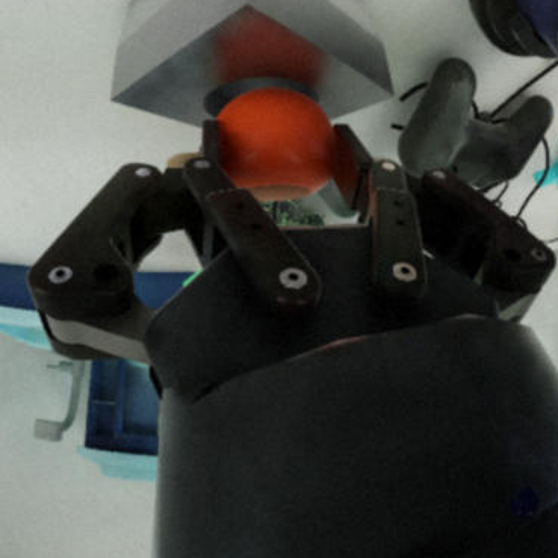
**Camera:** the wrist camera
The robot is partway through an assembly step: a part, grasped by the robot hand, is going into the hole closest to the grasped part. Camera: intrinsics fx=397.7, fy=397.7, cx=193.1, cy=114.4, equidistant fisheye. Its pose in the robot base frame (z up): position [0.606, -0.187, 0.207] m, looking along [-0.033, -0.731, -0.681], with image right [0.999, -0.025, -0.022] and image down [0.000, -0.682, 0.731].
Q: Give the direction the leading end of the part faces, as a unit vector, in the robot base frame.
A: [0.03, 0.32, -0.95]
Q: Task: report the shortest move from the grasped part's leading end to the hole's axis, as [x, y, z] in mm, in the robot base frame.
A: [-4.0, -4.4, -1.7]
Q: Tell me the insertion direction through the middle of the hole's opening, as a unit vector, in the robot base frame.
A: [0.01, 0.35, -0.94]
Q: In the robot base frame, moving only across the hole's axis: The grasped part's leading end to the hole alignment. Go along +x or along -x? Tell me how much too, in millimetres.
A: -x, 4.0 mm
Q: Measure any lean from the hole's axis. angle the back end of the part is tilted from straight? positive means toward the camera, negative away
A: +2°
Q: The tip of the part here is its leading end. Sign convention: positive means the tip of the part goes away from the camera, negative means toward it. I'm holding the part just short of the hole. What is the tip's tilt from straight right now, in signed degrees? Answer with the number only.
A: 2
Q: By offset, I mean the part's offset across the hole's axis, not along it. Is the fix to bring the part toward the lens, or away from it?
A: Away from the lens, 4.0 mm.
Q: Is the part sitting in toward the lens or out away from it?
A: in
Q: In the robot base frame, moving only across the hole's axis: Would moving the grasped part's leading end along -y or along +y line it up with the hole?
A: -y
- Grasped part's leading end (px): (270, 101)
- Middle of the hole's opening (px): (261, 104)
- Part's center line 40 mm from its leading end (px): (273, 185)
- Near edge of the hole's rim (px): (258, 77)
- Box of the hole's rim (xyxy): [203, 76, 319, 125]
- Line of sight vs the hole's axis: 66°
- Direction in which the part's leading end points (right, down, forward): [0.04, -0.91, 0.41]
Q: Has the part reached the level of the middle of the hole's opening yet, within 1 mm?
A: Yes
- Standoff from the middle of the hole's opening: 0.7 mm
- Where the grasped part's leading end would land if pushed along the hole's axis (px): (270, 100)
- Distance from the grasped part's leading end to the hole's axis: 6.1 mm
